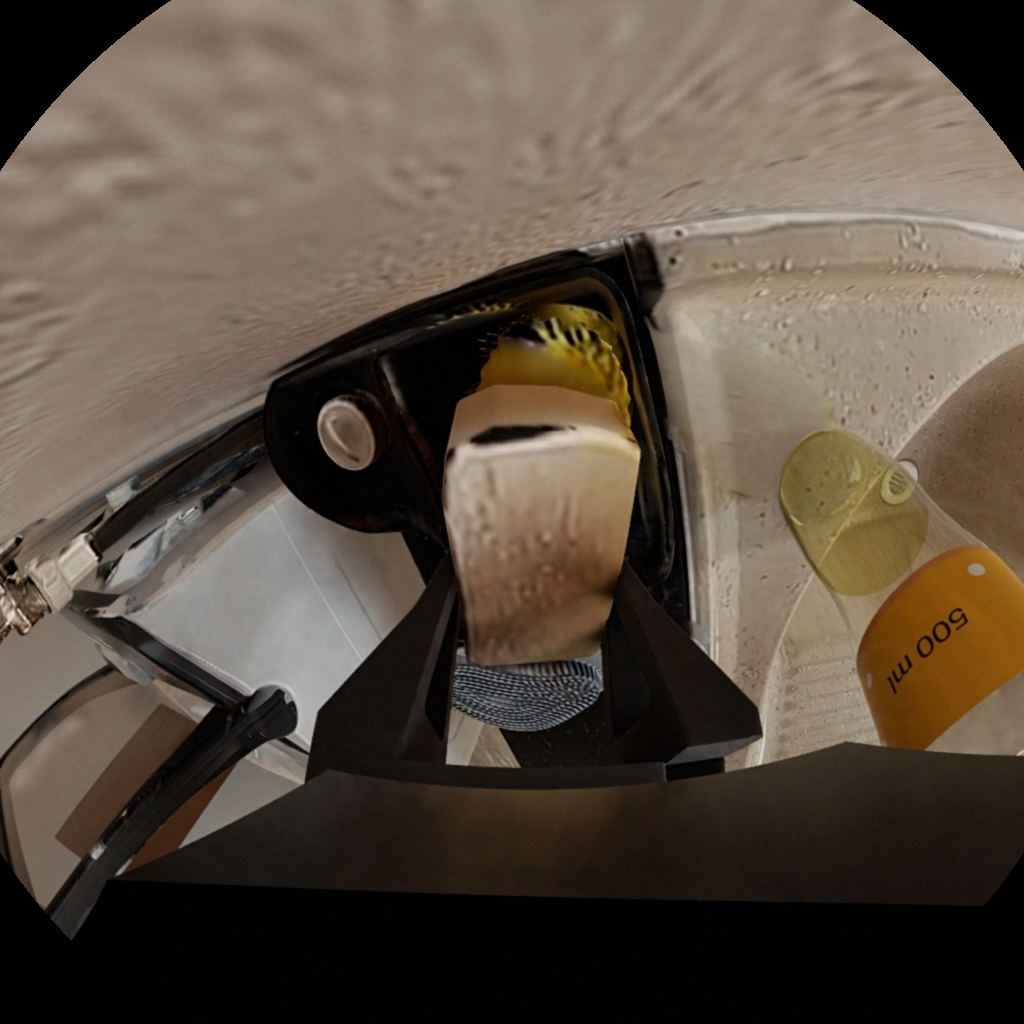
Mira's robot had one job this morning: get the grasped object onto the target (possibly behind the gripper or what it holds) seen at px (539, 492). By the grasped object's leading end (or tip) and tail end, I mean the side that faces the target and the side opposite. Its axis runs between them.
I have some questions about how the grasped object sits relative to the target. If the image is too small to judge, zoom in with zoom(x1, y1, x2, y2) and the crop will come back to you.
zoom(290, 230, 820, 760)
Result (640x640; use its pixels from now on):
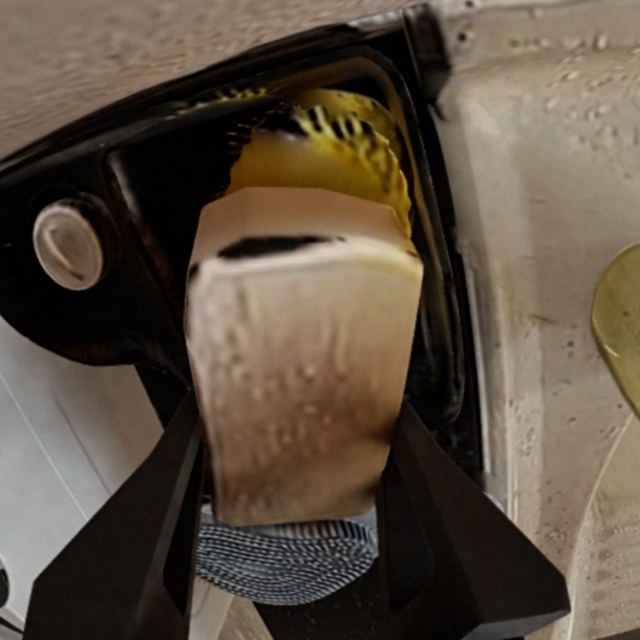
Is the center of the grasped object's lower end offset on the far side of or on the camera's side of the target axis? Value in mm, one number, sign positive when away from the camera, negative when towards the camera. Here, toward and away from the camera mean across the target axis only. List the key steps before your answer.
Leading end at (292, 342), target at (301, 317)
Gap along the axis ≈ 16.8 mm
Pushed straight on, it lands at (304, 315)
Its miss has a component of 3.2 px towards the camera
Scale that way ≈ 2.97 px/mm
Offset = 3.2 / 2.97 = 1.1 mm
So: -1.1
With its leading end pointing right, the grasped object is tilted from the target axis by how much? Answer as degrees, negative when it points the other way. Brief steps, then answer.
Leading end at (292, 342)
30 mm back along its center line: (294, 426)
If it were straight, that would be at (263, 407)
The difference has a component of 36.9 px right
At about 4.51 px/mm, that's 36.9 / 4.51 = 8.2 mm
Its tail end leans asin(8.2 / 30) = 16° that way, so its leading end points left
So: -16
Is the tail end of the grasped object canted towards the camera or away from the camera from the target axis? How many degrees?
4 degrees away
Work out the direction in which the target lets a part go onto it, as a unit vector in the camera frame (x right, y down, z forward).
[0.25, -0.47, 0.84]
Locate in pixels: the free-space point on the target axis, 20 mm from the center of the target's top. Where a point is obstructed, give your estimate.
(286, 350)
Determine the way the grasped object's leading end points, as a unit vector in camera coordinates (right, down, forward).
[0.02, -0.62, 0.78]
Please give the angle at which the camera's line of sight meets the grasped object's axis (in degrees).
39
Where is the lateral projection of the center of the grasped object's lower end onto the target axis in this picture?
(288, 344)
